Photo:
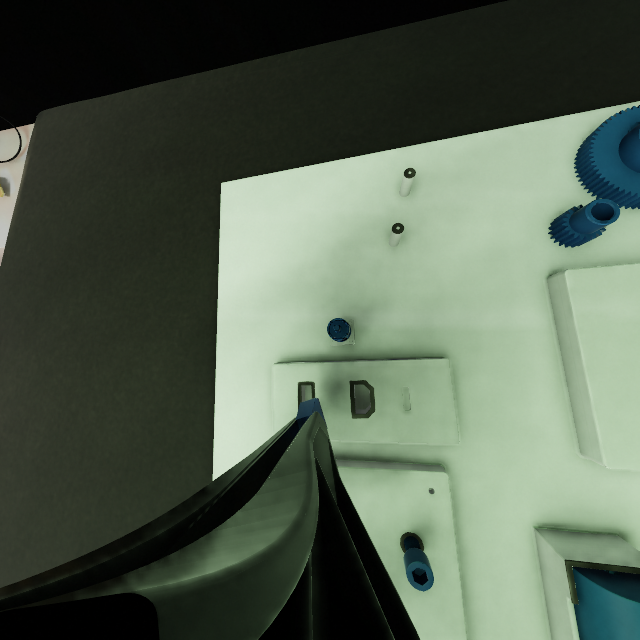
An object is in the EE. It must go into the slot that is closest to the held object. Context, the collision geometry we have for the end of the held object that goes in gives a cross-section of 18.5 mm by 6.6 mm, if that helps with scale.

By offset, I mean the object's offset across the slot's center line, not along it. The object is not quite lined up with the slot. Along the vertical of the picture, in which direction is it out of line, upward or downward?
Downward
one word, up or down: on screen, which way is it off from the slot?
down
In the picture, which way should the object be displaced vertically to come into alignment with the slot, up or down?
Up
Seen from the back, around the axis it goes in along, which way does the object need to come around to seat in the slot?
Clockwise
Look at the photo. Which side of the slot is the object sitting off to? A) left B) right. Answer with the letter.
B
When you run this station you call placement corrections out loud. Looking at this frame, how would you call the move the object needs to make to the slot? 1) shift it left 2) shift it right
1
